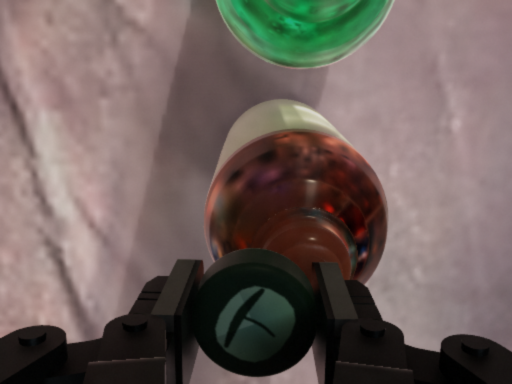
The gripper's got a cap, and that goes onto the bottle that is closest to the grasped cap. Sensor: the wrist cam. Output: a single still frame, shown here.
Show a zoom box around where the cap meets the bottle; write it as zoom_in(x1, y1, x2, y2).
zoom_in(140, 114, 410, 384)
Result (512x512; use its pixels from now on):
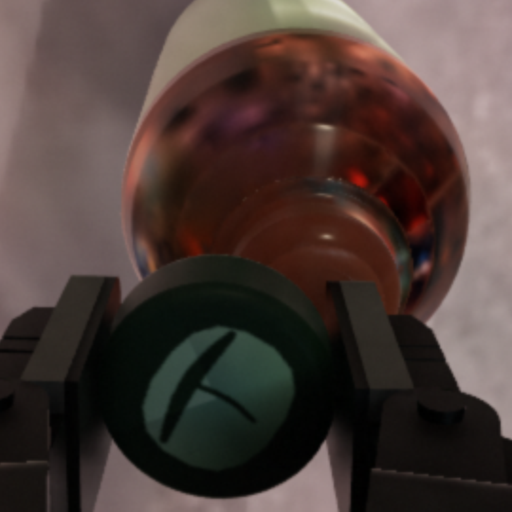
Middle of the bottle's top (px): (317, 311)
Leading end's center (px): (221, 352)
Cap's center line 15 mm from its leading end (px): (219, 399)
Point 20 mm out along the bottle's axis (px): (329, 376)
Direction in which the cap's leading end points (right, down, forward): [0.01, -0.20, 0.98]
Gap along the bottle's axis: 7 mm
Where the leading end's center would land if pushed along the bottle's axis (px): (221, 330)

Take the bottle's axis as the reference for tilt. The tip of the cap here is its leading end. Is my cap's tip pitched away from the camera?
Yes.

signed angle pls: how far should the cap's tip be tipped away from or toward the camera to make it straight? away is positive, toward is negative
-4°

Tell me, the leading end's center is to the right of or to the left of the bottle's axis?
Left

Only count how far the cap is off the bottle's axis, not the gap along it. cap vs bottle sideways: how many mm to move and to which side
14 mm, right

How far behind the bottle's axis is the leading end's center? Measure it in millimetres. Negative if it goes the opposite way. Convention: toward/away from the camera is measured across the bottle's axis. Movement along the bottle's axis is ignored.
2

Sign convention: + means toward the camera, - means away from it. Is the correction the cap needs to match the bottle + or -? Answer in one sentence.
The correction is +.
